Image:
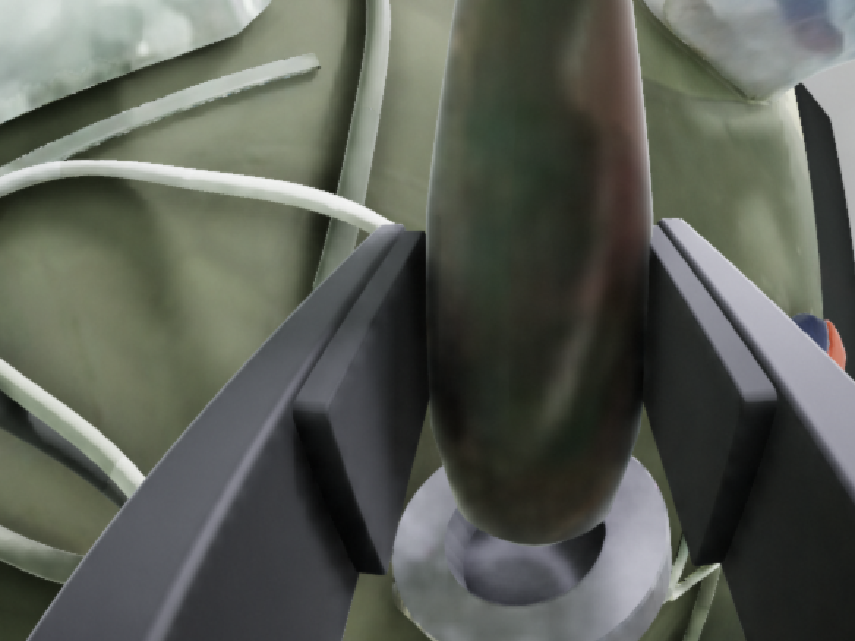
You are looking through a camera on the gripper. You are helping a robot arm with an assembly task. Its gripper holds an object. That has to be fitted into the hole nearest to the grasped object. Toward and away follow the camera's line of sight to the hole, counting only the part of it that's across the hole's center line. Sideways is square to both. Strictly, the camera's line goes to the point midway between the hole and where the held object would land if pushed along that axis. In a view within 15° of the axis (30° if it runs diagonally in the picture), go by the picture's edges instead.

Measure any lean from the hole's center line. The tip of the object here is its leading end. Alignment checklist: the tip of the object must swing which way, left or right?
right

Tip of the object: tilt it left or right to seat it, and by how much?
Right by 20°

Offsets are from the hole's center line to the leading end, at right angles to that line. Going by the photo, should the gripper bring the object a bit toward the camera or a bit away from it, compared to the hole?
A bit away from the camera, 1.3 mm.

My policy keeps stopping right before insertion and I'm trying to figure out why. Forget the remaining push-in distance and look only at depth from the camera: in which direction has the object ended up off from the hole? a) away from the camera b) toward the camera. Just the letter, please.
b

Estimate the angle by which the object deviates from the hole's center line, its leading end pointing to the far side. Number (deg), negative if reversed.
-13
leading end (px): (533, 524)
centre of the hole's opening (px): (522, 531)
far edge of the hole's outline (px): (495, 476)
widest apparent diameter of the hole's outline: 165 px
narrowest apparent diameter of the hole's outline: 134 px
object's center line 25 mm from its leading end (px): (535, 398)
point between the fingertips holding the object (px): (532, 297)
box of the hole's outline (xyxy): [444, 468, 605, 605]
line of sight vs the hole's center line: 33 degrees
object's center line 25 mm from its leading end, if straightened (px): (491, 435)
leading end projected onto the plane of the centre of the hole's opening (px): (536, 531)
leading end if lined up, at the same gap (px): (519, 524)
